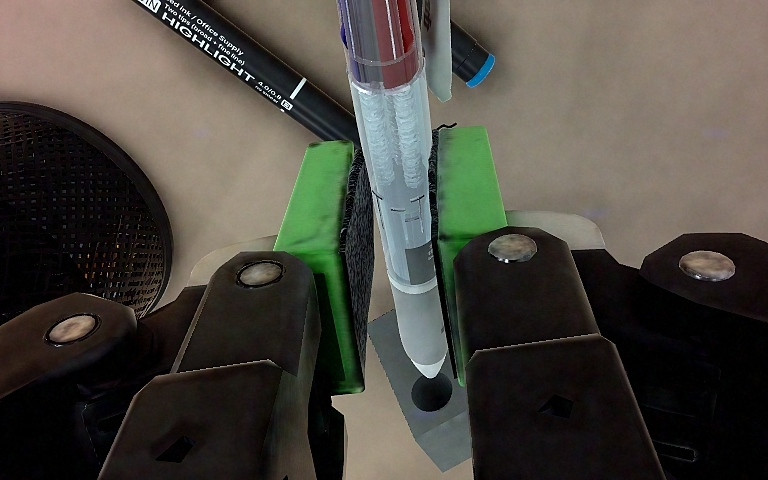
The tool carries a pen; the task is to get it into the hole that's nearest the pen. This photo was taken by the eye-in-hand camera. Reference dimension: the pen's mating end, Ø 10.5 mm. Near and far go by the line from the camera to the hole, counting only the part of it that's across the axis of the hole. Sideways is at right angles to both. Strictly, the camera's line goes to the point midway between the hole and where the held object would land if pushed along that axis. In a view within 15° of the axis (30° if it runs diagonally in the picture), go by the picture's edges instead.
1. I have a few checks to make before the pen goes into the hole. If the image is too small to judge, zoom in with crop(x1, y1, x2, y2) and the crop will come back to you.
crop(360, 270, 570, 480)
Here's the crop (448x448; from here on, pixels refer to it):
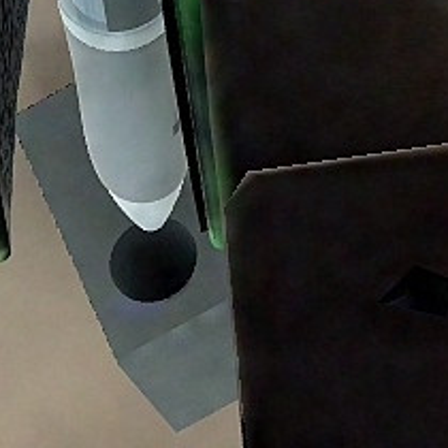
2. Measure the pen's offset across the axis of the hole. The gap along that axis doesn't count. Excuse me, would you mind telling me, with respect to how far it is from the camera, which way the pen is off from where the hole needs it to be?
Too near the camera
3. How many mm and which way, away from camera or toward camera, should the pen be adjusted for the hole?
3.5 mm away from the camera.
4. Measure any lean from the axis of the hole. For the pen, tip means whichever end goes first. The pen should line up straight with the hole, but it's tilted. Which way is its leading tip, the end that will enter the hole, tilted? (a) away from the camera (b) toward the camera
a
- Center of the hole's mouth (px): x=153, y=259
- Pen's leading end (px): x=150, y=218
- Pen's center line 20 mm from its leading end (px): x=139, y=144
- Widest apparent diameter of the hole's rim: 92 px
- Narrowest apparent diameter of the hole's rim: 80 px
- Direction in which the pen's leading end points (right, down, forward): [0.11, 0.54, 0.84]
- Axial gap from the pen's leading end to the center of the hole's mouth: 13.6 mm
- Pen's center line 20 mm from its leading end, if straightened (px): x=93, y=135
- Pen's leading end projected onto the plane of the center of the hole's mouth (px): x=185, y=267
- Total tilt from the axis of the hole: 15°
